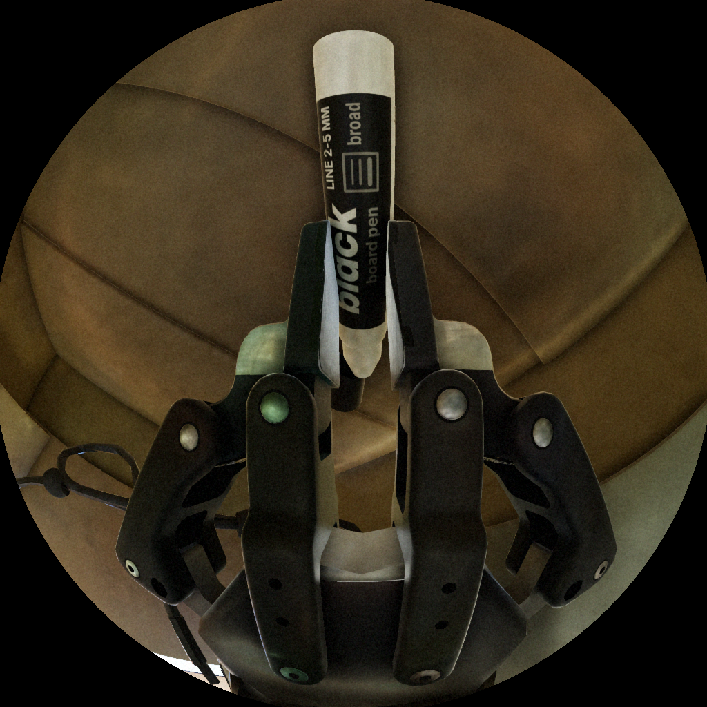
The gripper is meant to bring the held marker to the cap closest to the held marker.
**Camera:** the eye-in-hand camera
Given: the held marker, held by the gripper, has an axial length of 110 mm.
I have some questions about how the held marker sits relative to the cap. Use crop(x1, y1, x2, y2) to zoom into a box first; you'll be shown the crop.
crop(280, 260, 450, 430)
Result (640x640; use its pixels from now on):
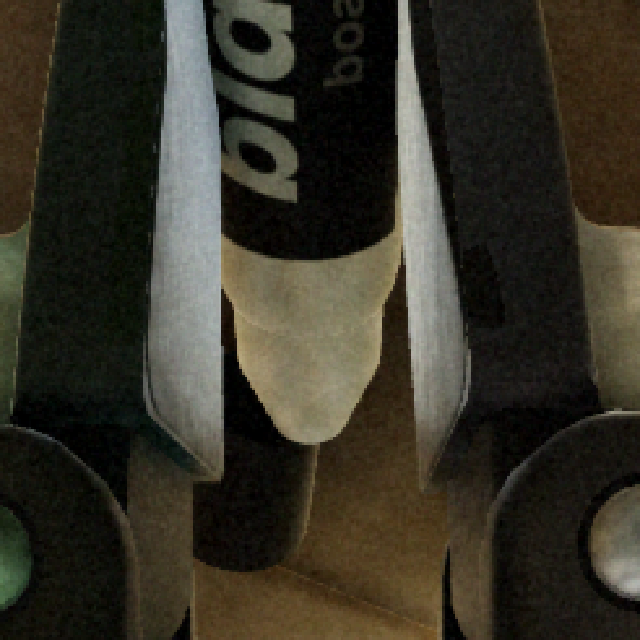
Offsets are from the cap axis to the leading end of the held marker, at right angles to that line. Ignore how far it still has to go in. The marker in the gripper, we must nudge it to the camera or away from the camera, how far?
Away from the camera, 5.5 mm.
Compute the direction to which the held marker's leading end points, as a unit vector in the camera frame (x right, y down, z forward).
[0.03, 0.71, 0.70]
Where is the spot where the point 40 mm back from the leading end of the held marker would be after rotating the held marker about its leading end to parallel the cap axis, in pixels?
[389, 85]
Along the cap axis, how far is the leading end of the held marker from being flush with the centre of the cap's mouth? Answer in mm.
4.3 mm
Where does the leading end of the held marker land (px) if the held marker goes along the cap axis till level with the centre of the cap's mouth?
[303, 440]
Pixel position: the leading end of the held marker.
[310, 415]
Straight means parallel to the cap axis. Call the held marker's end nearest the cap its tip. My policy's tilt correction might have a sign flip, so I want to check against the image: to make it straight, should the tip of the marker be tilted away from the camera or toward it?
The tip should be tilted toward the camera.
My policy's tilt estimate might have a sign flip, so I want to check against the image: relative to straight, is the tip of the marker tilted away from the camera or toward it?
The tip is tilted away from the camera.
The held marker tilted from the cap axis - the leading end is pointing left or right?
right
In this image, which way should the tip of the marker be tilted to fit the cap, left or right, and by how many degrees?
Left, 10 degrees
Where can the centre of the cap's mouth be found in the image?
[259, 395]
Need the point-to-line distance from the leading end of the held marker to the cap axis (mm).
8.2 mm
